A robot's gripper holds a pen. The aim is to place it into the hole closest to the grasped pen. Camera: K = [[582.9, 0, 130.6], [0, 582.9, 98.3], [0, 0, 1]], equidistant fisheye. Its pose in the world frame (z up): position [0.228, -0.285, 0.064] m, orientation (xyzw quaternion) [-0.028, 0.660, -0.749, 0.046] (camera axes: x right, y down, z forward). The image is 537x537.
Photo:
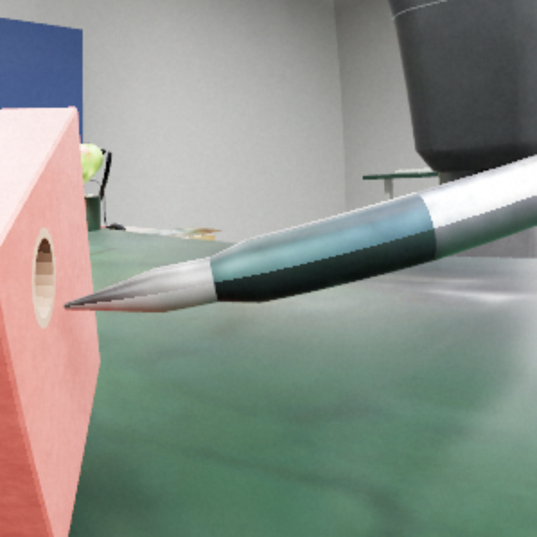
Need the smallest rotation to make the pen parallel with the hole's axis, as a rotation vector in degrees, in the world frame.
[0, -11, 3]
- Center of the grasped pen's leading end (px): (64, 306)
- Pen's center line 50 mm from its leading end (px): (395, 235)

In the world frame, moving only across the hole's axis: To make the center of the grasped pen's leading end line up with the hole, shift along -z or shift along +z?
+z

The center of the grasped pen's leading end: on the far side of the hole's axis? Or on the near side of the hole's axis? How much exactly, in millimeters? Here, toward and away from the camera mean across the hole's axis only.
Far side, 8 mm

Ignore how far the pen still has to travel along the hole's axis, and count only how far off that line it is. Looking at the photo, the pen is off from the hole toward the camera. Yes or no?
No

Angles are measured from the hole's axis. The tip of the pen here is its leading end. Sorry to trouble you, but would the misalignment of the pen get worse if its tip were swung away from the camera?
Yes

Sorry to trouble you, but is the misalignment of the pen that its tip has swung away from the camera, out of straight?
Yes
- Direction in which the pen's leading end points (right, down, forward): [-0.97, 0.22, 0.11]
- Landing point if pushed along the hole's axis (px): (57, 306)

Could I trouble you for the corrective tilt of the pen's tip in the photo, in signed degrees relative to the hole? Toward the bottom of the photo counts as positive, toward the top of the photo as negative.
-10°

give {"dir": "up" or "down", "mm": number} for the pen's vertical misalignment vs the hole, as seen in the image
{"dir": "down", "mm": 4}

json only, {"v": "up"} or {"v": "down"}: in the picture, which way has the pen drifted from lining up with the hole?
{"v": "down"}
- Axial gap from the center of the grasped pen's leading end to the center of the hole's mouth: 1 mm
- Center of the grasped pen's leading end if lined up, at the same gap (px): (52, 278)

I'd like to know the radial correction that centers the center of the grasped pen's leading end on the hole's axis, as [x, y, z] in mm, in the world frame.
[-0.2, 7.4, 5.7]
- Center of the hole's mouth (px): (44, 277)
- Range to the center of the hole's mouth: 8.1 cm
